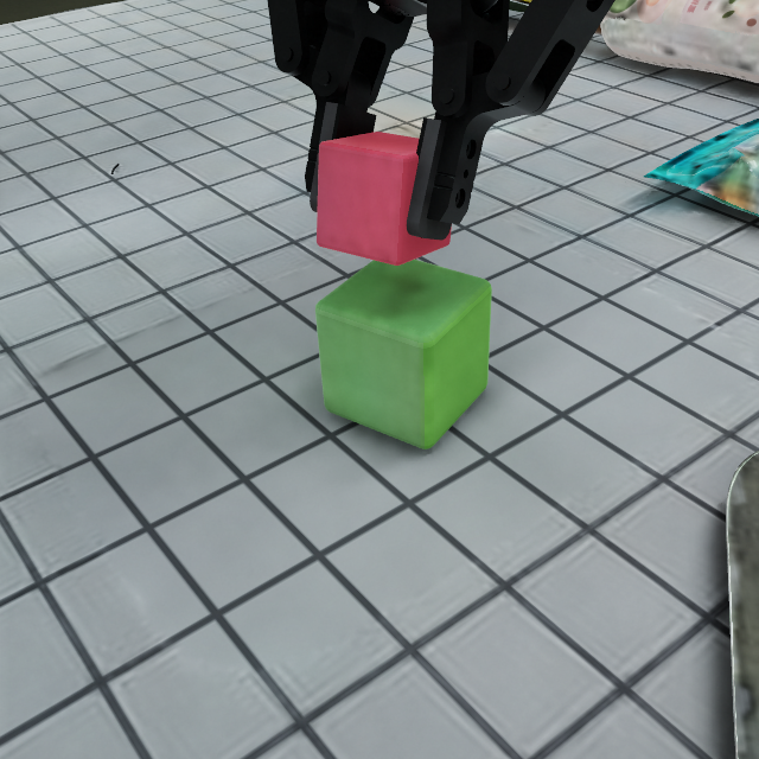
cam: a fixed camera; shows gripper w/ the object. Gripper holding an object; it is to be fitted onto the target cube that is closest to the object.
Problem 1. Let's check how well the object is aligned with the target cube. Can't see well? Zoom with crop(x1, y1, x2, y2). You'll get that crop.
crop(180, 50, 530, 400)
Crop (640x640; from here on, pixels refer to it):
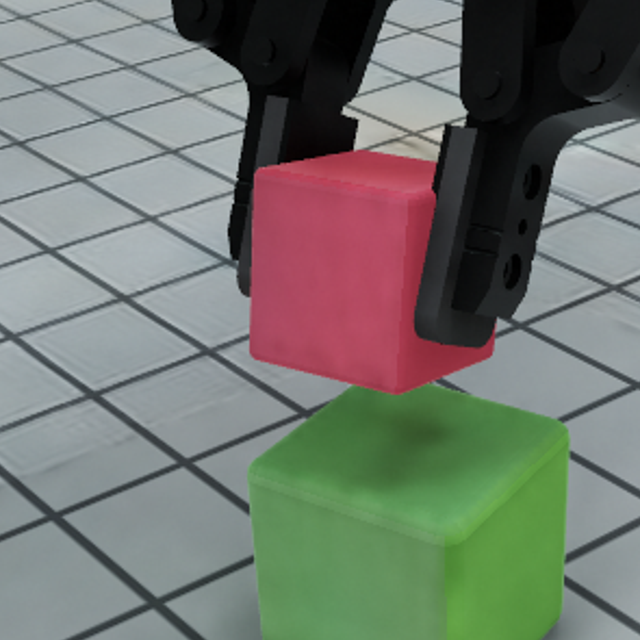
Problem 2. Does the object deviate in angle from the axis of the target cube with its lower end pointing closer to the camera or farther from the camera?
Closer
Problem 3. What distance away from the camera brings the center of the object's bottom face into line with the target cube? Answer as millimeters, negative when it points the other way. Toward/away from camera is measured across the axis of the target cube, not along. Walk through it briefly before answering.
Lower end at (372, 359), target cube at (409, 439)
Gap along the axis ≈ 16.8 mm
Pushed straight on, it lands at (375, 433)
Its miss has a component of 7.3 px farther from the camera
Scale that way ≈ 2.56 px/mm
Offset = 7.3 / 2.56 = 2.9 mm
So: -2.9
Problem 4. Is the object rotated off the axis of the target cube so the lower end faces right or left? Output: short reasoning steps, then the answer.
Lower end at (372, 359)
30 mm back along its center line: (382, 204)
If it were straight, that would be at (366, 214)
The difference has a component of 15.3 px right
At about 5.37 px/mm, that's 15.3 / 5.37 = 2.8 mm
Its rear end leans asin(2.8 / 30) = 5° that way, so its lower end points left
So: Left
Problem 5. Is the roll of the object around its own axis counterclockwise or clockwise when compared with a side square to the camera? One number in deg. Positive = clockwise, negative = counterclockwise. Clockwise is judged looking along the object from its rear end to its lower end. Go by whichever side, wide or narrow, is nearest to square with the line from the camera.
32
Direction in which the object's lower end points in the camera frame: [-0.06, 0.91, 0.42]
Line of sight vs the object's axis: 74°
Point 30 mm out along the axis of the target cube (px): (406, 303)
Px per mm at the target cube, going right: 5.0
